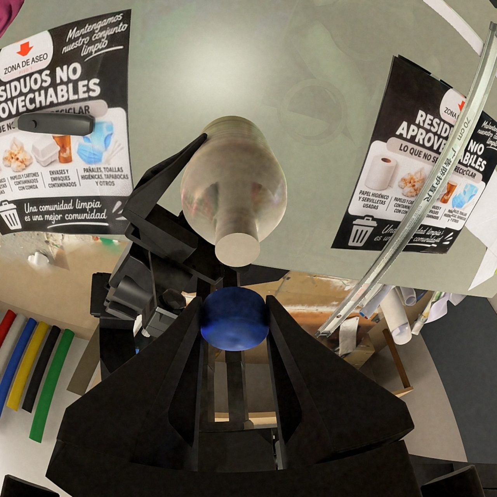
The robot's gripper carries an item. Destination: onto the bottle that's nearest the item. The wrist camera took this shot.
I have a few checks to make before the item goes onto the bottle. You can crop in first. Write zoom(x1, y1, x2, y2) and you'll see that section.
zoom(160, 170, 360, 370)
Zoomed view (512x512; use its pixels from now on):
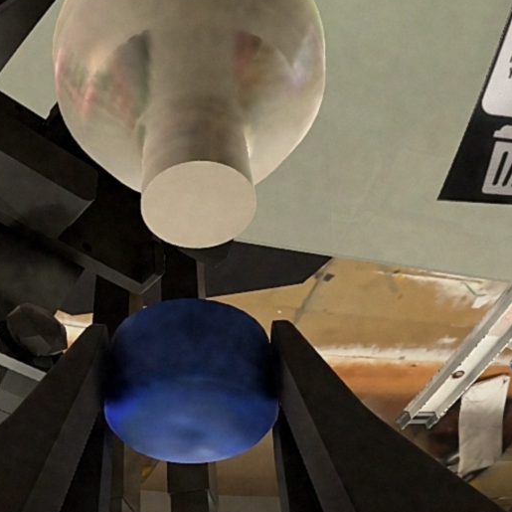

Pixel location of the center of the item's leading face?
[190, 354]

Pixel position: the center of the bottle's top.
[198, 207]

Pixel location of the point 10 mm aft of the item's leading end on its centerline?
[191, 399]

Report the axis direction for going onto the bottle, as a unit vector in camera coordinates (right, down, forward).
[-0.08, -0.65, 0.75]

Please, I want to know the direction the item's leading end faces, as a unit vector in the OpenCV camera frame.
[-0.05, -0.59, 0.81]

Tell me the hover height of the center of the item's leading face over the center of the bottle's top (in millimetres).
33.3

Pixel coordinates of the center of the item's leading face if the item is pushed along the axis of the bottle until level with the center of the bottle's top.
[184, 225]

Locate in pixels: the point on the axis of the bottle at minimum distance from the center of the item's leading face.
[207, 336]

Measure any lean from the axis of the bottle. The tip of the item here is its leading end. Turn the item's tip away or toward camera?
toward

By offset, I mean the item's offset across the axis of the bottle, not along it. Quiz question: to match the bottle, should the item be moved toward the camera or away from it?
Toward it

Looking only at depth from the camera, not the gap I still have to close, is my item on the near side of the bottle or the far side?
It's on the far side.

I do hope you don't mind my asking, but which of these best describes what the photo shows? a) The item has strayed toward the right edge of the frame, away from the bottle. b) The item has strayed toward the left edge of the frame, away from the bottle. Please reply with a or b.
b

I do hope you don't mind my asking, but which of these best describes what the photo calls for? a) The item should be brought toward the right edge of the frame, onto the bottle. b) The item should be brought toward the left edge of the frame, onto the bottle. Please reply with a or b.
a

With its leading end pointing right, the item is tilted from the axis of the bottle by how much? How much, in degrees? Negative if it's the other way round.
+1
